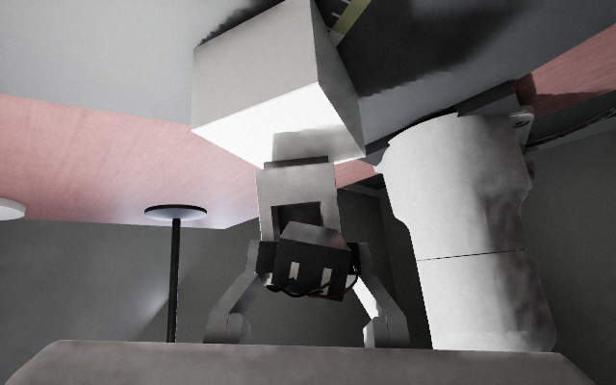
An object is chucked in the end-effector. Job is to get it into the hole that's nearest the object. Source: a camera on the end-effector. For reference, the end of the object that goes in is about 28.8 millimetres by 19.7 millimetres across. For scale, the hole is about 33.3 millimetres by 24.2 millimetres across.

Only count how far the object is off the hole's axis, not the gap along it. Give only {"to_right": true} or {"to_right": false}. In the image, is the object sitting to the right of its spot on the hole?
{"to_right": true}

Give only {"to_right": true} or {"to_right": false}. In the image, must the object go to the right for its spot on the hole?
{"to_right": false}

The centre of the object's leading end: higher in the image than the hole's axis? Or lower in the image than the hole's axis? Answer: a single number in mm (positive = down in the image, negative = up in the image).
9.3

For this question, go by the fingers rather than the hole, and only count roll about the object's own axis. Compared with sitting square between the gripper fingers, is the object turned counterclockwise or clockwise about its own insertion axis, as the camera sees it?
Clockwise

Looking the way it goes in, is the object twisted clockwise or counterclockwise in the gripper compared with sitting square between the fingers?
It's twisted clockwise in the gripper.

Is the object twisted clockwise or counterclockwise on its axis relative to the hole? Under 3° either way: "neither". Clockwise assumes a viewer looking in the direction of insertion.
clockwise

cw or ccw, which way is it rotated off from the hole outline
cw

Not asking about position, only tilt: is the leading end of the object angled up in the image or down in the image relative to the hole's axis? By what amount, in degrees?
1° up
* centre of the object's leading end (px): (310, 240)
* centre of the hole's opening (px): (297, 222)
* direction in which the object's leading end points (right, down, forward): [0.01, -0.02, 1.00]
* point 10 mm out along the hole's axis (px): (297, 223)
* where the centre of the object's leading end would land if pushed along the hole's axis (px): (310, 236)
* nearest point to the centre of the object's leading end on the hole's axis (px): (296, 225)
